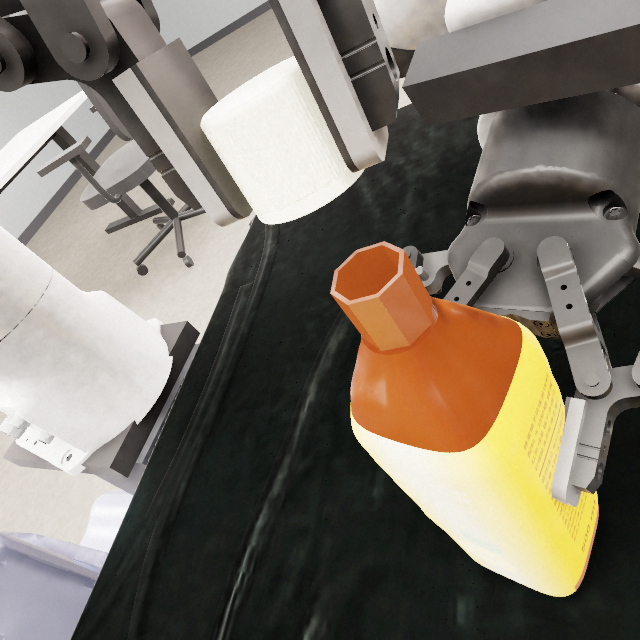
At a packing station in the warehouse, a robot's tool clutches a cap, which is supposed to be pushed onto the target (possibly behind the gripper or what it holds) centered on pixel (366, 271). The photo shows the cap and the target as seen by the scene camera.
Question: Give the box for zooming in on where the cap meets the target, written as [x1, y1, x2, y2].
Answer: [210, 20, 560, 370]
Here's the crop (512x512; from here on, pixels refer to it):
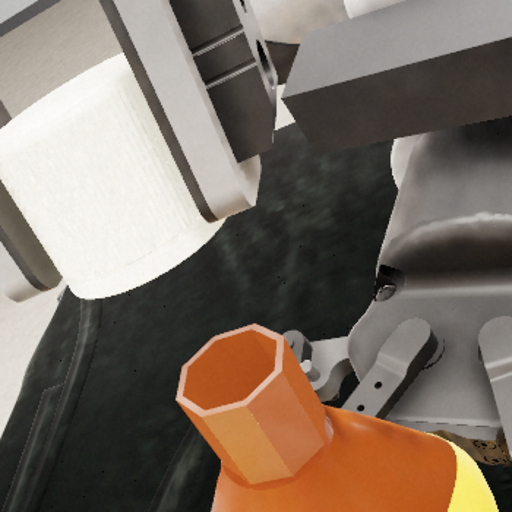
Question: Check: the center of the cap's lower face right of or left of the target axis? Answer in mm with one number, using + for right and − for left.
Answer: 0
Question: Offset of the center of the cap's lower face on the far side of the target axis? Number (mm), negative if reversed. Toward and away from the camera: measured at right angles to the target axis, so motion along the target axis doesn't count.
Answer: 0
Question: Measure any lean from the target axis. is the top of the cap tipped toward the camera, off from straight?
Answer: no
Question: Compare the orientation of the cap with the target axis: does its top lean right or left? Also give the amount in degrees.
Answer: 3.8 degrees right
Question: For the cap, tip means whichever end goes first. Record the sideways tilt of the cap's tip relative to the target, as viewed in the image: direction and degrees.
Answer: Left, 3.8°
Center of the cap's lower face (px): [148, 245]
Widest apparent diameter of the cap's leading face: 180 px
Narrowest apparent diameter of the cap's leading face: 59 px
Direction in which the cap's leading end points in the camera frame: [0.46, 0.71, 0.53]
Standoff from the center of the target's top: 30 mm
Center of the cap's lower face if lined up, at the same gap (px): [149, 244]
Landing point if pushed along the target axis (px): [228, 369]
